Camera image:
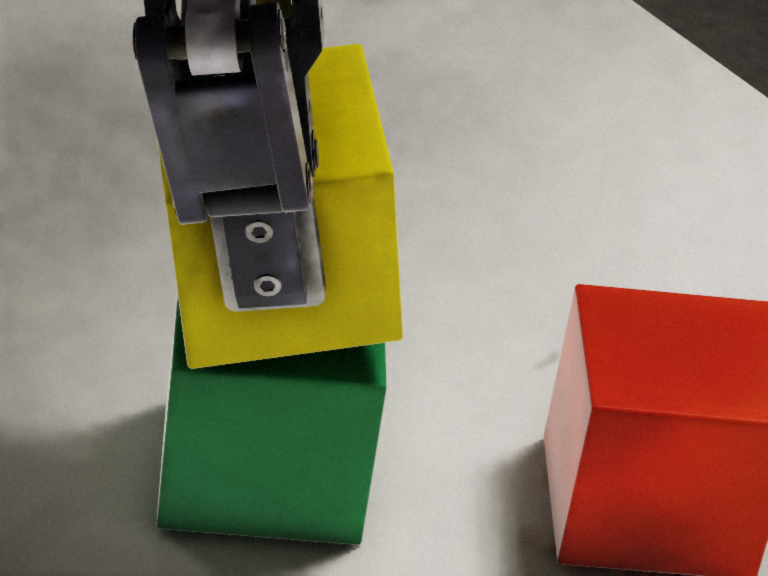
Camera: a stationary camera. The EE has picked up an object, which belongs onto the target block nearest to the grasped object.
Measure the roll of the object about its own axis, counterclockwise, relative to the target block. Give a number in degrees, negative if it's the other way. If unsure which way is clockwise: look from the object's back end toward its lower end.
7.5
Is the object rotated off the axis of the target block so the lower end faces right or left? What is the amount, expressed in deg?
Right, 9.7°
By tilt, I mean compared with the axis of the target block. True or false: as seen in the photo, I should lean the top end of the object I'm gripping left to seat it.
False
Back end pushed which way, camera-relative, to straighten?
Away from the camera.
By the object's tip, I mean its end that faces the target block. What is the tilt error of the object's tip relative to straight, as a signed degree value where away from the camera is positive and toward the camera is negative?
+5.4°
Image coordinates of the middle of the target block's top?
(281, 313)
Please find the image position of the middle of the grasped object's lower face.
(283, 286)
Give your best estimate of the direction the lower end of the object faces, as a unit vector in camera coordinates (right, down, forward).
[0.05, 0.75, 0.65]
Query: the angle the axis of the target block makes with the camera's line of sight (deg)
53.5°
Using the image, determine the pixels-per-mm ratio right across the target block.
4.3
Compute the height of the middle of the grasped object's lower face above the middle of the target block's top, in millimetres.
7.5 mm
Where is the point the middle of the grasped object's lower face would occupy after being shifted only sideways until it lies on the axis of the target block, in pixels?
(284, 287)
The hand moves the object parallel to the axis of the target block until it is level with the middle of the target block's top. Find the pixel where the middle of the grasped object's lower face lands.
(280, 312)
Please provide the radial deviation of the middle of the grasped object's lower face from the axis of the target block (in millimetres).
0.3 mm
